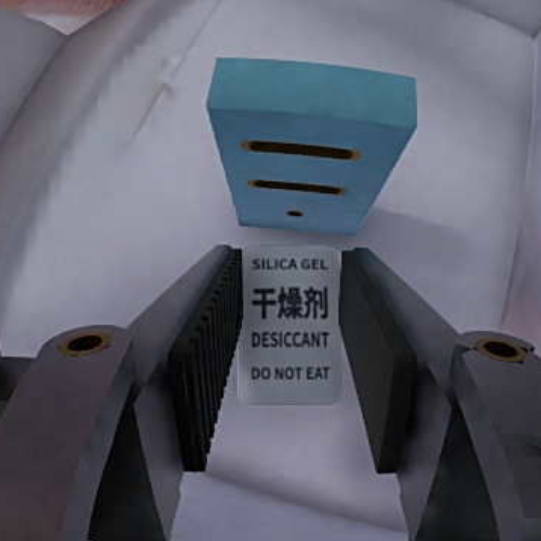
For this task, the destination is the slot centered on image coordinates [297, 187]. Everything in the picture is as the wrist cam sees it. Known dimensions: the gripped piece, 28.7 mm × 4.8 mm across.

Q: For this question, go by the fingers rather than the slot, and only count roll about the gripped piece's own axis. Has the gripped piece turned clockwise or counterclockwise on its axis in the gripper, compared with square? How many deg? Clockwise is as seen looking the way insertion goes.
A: clockwise, 0.9°
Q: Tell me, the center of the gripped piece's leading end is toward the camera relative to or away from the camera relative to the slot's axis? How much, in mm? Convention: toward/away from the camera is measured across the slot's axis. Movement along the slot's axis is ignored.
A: toward, 16.8 mm
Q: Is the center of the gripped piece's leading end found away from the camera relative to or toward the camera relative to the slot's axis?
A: toward
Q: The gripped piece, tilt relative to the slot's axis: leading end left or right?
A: left
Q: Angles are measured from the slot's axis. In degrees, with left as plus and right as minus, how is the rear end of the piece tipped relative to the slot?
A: -5.2°
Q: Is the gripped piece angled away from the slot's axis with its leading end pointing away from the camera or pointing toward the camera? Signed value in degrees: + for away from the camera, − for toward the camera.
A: 4.2
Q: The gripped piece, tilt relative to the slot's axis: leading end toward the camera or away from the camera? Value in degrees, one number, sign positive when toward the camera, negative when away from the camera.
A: -4.2
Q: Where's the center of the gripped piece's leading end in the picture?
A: [289, 244]
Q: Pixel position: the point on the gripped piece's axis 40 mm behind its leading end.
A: [290, 386]
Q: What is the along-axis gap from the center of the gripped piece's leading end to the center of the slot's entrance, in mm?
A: 26.0 mm
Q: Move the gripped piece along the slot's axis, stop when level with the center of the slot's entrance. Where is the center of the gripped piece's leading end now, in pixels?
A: [297, 164]
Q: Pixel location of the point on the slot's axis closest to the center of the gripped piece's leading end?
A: [290, 259]
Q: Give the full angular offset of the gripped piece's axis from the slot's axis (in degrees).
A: 6.7°
